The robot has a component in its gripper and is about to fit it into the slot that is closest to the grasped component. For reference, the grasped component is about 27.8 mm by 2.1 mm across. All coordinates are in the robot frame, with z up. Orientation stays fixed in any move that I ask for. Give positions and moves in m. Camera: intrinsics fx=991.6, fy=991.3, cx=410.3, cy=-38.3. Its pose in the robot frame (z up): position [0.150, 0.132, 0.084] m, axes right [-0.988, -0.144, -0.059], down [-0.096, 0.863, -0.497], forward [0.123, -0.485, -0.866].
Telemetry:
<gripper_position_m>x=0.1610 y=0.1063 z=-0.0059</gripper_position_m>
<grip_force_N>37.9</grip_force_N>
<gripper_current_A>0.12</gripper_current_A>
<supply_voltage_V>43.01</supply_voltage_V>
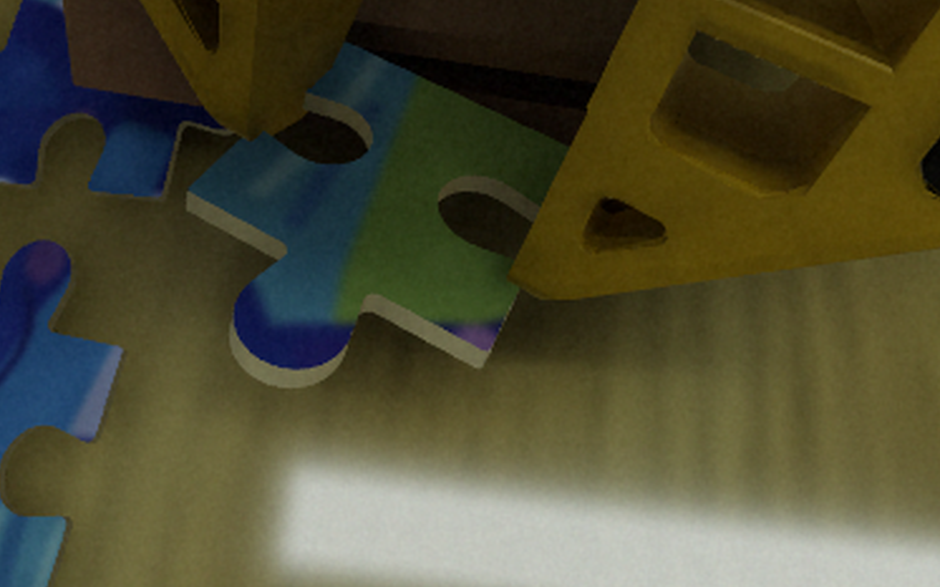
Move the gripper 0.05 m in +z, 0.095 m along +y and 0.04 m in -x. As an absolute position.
x=0.1210 y=0.2013 z=0.0441
